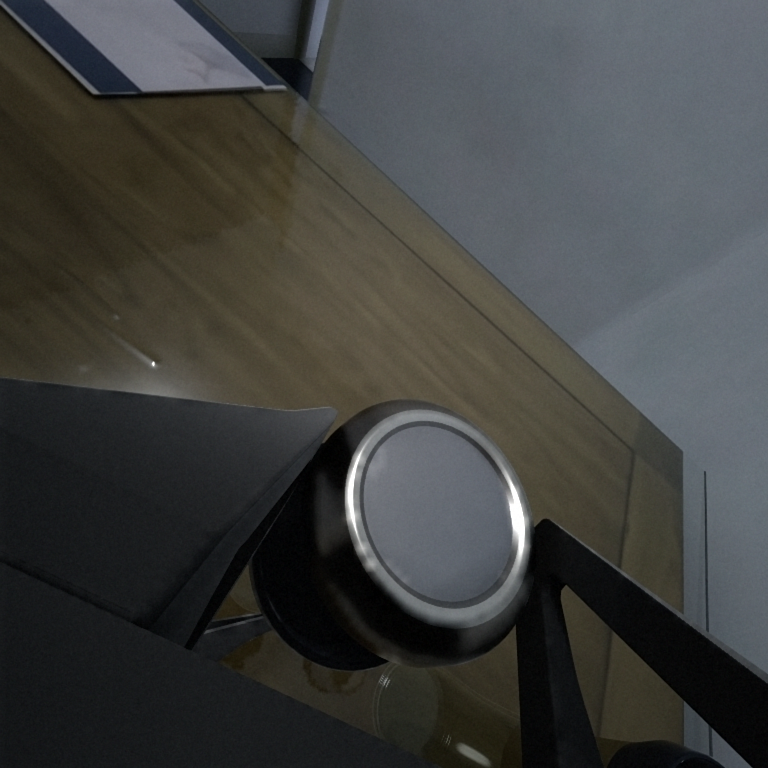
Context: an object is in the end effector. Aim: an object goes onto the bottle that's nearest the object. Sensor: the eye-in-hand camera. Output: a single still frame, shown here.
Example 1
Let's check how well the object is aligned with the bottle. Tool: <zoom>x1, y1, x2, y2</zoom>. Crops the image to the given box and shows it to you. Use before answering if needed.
<zoom>100, 298, 570, 768</zoom>
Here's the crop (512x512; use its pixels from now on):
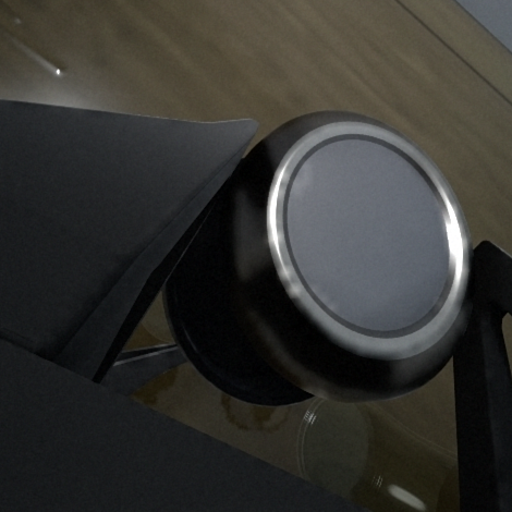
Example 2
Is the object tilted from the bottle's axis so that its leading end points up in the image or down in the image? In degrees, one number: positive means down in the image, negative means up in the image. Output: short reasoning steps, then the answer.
Leading end at (348, 234)
10 mm back along its center line: (368, 225)
If it were straight, that would be at (370, 227)
The difference has a component of 3.3 px up in the image
At about 4.75 px/mm, that's 3.3 / 4.75 = 0.7 mm
Its tail end leans asin(0.7 / 10) = 4° that way, so its leading end points down in the image
Answer: 4
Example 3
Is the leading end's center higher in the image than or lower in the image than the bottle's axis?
higher
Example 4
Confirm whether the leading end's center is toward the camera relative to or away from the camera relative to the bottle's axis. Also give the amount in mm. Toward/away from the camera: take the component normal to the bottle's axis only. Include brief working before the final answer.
Leading end at (348, 234), bottle at (287, 260)
Gap along the axis ≈ 13.9 mm
Pushed straight on, it lands at (324, 242)
Its miss has a component of 39.8 px away from the camera
Scale that way ≈ 3.41 px/mm
Offset = 39.8 / 3.41 = 11.7 mm
Answer: 11.7 mm away
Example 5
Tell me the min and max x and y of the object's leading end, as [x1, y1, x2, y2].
[217, 119, 456, 402]
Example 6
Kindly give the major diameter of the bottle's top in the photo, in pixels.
254
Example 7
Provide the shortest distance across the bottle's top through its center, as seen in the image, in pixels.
216
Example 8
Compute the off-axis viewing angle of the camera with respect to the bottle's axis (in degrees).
22
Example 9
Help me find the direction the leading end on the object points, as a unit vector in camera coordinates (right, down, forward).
[-0.37, 0.52, 0.77]
